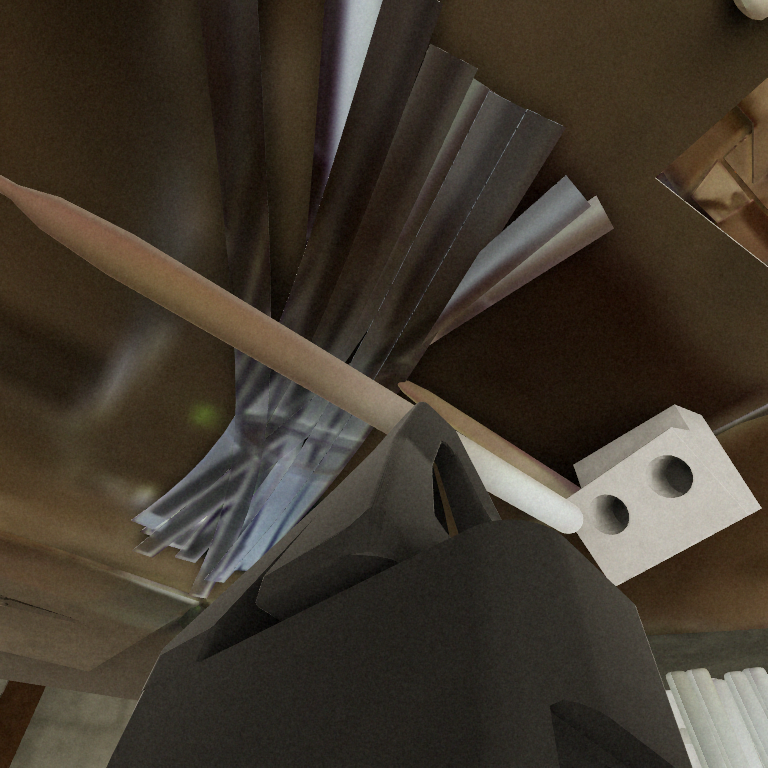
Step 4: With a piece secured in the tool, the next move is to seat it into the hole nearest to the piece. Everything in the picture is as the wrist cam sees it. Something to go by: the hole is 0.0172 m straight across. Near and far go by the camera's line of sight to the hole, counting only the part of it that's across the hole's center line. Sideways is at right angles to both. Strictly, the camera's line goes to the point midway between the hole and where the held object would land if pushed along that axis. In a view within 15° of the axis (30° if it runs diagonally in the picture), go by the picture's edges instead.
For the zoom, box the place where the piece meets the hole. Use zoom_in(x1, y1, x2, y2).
zoom_in(480, 440, 660, 620)
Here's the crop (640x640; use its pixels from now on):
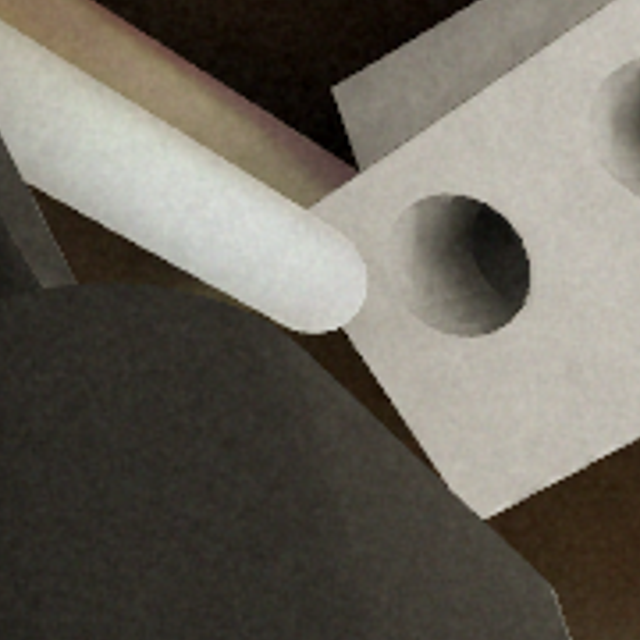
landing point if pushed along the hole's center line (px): (436, 260)

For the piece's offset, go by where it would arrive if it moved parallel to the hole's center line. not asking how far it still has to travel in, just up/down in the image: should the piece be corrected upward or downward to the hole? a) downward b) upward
a

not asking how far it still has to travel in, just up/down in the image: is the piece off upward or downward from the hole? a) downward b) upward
b
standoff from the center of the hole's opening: 34.0 mm
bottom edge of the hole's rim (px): (481, 336)
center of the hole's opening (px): (456, 264)
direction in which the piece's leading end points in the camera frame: [0.68, 0.43, 0.59]

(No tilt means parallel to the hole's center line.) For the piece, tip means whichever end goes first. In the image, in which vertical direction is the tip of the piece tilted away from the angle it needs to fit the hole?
Down

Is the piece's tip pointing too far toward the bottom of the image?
Yes

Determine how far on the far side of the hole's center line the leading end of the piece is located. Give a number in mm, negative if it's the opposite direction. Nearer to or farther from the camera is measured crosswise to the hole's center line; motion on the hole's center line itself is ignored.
+2.1

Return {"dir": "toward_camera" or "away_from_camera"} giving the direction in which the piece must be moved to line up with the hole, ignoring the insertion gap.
{"dir": "toward_camera"}
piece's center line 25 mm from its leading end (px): (210, 218)
